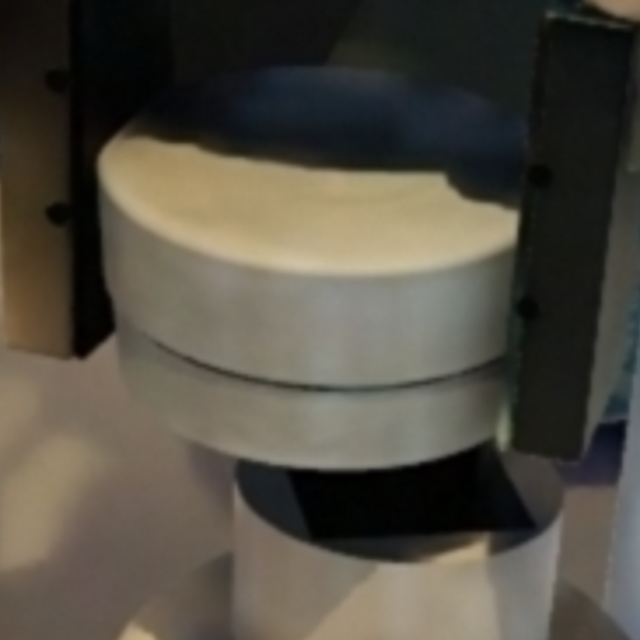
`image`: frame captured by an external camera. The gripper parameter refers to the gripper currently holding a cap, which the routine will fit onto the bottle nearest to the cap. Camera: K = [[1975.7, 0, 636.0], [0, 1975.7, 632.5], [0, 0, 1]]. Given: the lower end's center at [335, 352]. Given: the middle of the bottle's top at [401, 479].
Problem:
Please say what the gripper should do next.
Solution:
Tilt the cap's rear end 6 degrees away from the camera, pivoting on its lower end. Shift the cap 7 mm right. Then push it straight on.
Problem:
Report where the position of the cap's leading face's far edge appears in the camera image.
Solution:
[343, 253]
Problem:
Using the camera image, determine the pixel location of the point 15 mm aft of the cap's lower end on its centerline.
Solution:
[336, 200]
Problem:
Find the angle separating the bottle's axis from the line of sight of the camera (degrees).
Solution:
62 degrees
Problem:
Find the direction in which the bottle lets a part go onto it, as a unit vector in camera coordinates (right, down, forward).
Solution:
[-0.13, 0.84, 0.53]
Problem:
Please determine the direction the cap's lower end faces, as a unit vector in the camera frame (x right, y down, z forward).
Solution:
[-0.10, 0.78, 0.61]
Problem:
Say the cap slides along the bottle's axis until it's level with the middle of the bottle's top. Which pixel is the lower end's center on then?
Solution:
[328, 477]
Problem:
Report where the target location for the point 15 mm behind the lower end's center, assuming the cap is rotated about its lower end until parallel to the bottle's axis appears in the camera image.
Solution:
[342, 194]
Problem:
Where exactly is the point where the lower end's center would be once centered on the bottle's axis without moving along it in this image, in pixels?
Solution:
[410, 355]
